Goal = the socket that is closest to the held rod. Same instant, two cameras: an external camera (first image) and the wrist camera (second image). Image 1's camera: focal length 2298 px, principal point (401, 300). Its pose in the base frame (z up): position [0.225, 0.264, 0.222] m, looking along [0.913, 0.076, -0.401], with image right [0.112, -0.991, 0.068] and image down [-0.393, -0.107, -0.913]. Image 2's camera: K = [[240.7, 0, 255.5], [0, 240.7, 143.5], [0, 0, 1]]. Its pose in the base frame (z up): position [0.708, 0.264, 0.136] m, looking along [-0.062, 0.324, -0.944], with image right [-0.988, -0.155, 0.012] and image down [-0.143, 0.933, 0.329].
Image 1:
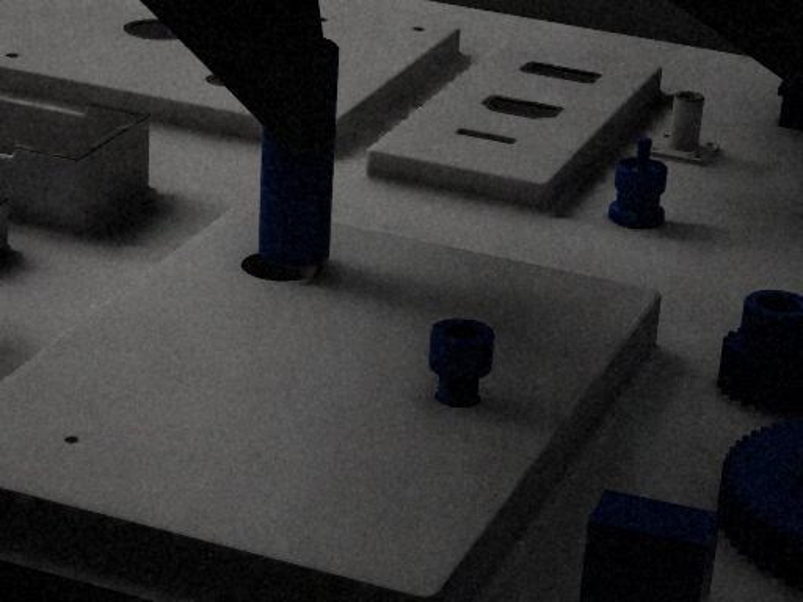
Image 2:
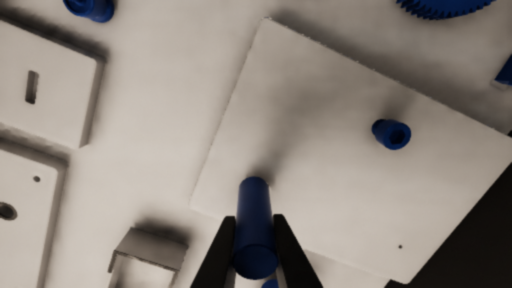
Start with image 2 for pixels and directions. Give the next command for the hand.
Move the held rod 1 mm right and 3 mm to the far side. Then guide it straight in.
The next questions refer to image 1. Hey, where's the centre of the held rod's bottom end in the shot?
(293, 253)
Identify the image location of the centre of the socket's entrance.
(279, 265)
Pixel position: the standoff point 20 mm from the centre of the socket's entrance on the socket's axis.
(283, 182)
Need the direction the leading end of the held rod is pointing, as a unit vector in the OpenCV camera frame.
[-0.06, 0.91, 0.41]
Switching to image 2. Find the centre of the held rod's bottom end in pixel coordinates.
(253, 189)
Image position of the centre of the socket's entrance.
(255, 191)
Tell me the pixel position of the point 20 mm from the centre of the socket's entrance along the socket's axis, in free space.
(255, 213)
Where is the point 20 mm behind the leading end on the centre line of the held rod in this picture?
(254, 212)
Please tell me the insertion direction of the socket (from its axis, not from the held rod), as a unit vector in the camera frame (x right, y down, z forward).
[-0.01, -0.33, 0.94]
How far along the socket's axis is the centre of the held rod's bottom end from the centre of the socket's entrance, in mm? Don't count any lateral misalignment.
3 mm
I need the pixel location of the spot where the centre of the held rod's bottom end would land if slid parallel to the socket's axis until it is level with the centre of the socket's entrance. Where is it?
(253, 186)
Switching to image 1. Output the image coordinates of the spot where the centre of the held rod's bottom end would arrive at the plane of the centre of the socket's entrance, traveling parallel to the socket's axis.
(293, 265)
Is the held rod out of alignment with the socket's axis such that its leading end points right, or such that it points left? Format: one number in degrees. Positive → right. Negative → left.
+1
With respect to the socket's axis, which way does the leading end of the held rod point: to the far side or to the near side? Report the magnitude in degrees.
1 degree to the far side
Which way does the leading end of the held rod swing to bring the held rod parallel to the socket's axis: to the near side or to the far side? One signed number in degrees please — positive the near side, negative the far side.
+1
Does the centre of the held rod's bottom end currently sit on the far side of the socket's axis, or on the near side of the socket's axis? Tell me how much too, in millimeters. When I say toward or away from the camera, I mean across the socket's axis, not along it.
1 mm to the far side
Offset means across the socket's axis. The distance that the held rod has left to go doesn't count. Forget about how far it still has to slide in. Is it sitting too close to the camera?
No
